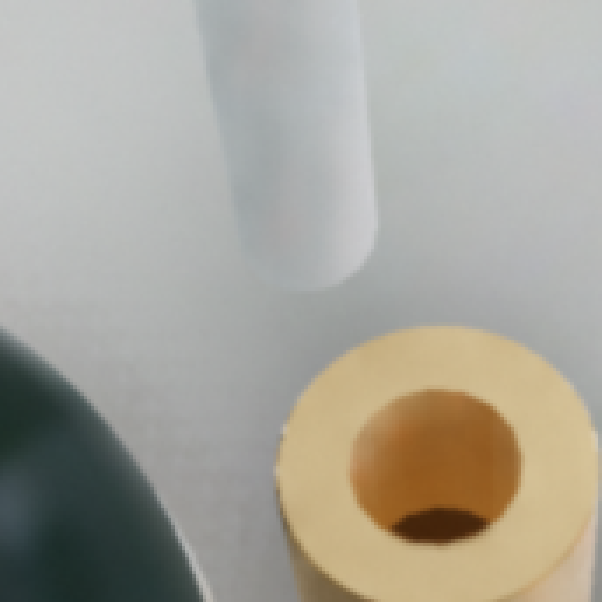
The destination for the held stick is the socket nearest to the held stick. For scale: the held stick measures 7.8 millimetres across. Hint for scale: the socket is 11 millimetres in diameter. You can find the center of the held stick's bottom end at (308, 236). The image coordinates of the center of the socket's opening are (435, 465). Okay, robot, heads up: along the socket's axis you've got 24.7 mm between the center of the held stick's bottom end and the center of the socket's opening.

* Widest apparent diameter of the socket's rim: 173 px
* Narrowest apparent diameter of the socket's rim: 153 px
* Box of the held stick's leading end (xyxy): [241, 177, 376, 296]
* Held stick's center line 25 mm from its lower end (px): (276, 13)
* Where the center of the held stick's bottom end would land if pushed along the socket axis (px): (333, 399)
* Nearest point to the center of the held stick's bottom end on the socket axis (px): (424, 308)
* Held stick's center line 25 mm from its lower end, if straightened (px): (274, 17)

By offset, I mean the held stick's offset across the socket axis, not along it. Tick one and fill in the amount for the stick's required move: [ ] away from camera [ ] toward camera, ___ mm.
Toward camera, 5.7 mm

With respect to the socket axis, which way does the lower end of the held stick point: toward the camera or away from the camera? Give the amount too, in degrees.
Toward, 1 degree
